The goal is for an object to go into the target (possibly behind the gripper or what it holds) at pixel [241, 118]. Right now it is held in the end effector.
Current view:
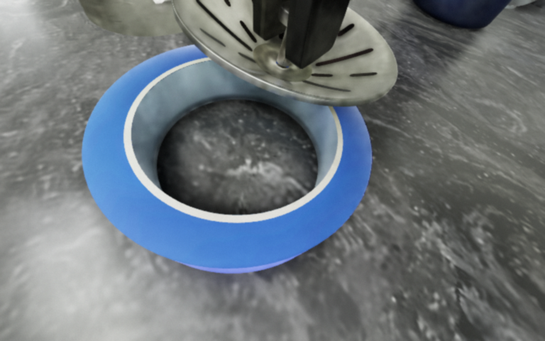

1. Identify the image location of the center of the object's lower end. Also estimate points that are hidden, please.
(282, 65)

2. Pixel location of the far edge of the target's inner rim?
(252, 59)

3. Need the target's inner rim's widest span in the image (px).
207 px

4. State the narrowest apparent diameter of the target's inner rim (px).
156 px

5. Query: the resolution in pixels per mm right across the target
2.6

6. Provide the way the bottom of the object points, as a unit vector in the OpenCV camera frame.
[-0.26, 0.51, 0.82]

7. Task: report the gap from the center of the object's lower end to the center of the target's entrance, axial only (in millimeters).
5.4 mm

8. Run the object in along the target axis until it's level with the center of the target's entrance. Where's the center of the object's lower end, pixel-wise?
(280, 76)

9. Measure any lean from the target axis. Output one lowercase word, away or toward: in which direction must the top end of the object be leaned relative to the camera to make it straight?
toward

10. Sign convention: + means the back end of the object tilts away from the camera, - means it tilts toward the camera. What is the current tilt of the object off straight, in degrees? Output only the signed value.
+2

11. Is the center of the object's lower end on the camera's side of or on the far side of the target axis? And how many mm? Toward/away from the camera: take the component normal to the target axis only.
Far side, 29.6 mm

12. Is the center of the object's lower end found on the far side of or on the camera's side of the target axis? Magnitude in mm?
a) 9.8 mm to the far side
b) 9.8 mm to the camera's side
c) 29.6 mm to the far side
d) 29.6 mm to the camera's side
c

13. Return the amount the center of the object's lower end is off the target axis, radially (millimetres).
32.8 mm
